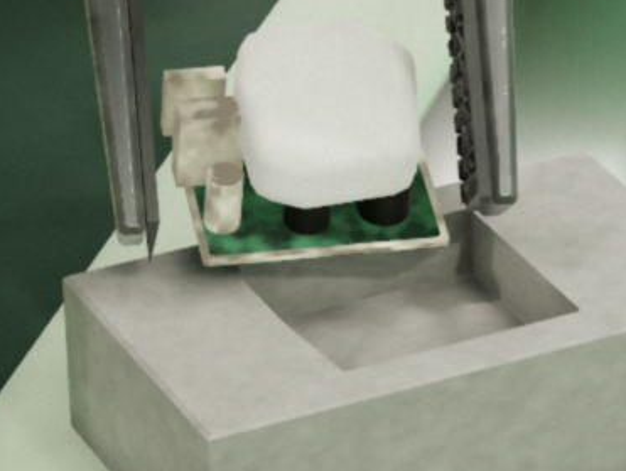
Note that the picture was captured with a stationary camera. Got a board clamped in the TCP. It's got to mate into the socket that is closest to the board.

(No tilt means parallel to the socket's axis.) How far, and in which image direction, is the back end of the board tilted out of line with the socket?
5.2° to the right

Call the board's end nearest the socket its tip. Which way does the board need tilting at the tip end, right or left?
Right

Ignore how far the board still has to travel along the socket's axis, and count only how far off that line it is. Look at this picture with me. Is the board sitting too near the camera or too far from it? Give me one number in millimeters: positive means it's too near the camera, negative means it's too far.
-24 mm

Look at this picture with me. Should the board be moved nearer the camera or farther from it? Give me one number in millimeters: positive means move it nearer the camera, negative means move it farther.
+24 mm

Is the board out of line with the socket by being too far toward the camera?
No

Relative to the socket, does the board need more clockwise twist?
No.

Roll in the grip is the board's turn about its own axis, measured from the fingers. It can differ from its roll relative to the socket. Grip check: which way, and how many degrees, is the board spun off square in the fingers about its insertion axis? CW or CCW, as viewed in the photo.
CCW 5.6°

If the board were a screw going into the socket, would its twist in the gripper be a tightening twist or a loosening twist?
It would be a loosening twist of 5.6 degrees.

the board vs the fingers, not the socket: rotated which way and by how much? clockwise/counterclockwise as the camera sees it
counterclockwise, 5.6°

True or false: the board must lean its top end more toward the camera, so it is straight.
False

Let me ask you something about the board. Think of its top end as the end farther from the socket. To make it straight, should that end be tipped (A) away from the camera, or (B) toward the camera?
A

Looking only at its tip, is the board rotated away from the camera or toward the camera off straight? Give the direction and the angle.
Away from the camera, 15.9°

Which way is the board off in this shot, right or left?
It's off to the left.

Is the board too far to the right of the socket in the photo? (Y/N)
N
